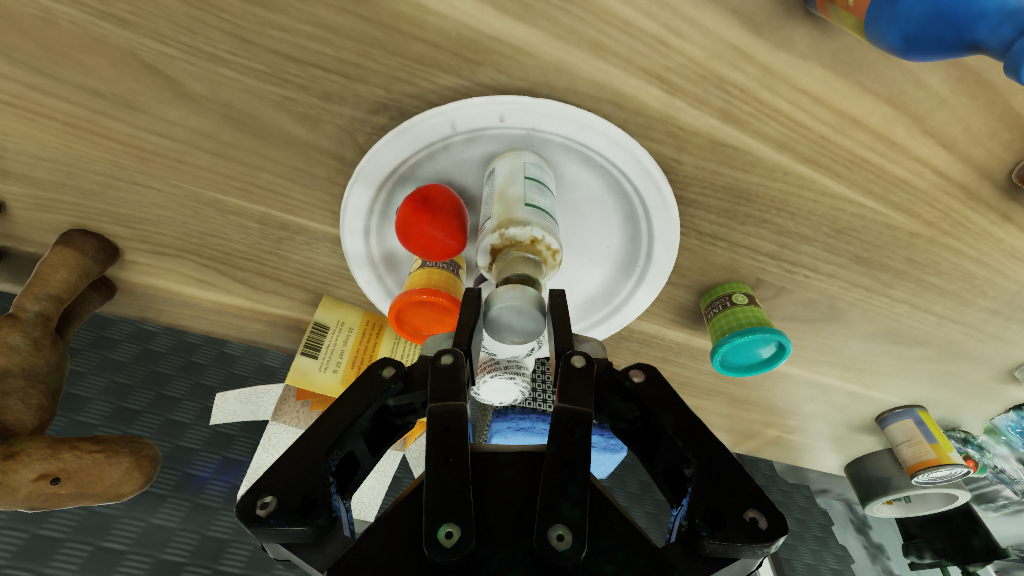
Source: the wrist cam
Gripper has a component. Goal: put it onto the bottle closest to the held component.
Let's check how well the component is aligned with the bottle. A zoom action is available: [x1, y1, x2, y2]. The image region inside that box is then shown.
[460, 230, 570, 340]
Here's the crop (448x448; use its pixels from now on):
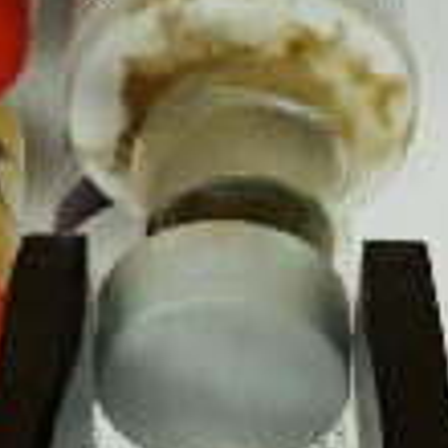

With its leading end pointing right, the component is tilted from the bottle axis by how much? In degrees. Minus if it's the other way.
-0.3

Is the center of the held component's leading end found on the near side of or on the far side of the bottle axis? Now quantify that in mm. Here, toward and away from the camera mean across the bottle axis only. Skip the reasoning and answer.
0 mm

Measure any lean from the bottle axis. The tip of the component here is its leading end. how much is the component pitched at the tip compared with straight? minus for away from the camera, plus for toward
-2.5°

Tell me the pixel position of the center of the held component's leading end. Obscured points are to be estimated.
(223, 311)

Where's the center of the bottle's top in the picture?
(240, 244)

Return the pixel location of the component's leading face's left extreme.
(96, 309)

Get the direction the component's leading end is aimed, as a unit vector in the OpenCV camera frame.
[0.02, -0.69, 0.73]

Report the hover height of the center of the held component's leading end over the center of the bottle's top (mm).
10

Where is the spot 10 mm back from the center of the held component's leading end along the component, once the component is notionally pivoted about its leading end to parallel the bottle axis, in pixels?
(222, 384)

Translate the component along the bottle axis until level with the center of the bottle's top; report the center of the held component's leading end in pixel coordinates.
(225, 241)
